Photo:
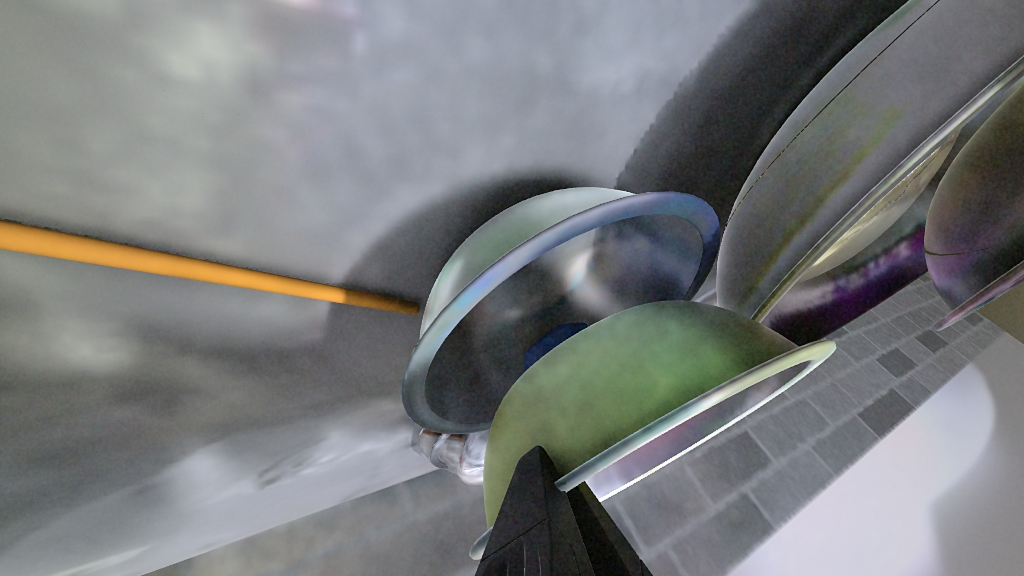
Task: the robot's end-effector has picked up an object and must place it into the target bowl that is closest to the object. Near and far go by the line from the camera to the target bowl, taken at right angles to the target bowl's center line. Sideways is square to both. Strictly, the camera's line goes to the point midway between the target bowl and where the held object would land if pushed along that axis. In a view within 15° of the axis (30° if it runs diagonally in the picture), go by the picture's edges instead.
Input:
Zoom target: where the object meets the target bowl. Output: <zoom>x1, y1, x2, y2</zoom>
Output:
<zoom>330, 0, 830, 500</zoom>
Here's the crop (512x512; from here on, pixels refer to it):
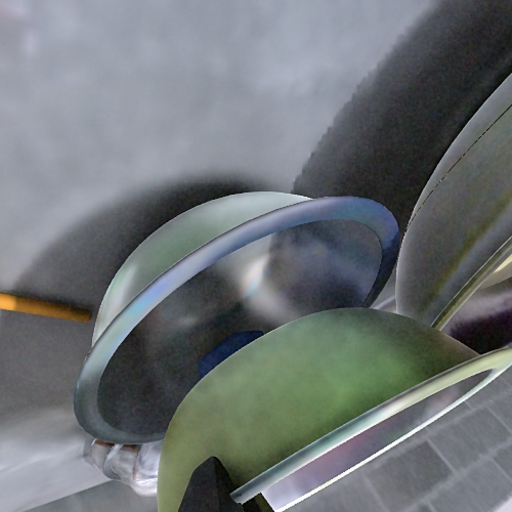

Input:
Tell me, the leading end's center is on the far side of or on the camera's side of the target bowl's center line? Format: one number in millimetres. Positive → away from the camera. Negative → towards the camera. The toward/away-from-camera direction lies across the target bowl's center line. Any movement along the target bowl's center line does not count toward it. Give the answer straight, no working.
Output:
12.3

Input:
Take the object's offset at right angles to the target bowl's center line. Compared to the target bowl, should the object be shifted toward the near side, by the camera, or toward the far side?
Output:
Toward the near side, 12.3 mm.

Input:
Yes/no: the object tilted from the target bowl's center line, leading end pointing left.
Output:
no

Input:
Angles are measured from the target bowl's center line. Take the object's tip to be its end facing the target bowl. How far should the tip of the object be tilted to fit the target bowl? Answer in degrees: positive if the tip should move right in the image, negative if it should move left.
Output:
-2°

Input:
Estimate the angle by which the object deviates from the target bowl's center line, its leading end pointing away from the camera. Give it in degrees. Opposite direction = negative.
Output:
-1
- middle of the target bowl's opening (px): [249, 347]
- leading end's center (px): [268, 374]
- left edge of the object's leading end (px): [179, 428]
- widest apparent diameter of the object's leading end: 215 px
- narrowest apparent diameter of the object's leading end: 66 px
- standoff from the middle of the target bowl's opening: 12.2 mm
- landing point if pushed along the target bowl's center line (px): [255, 355]
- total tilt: 2°
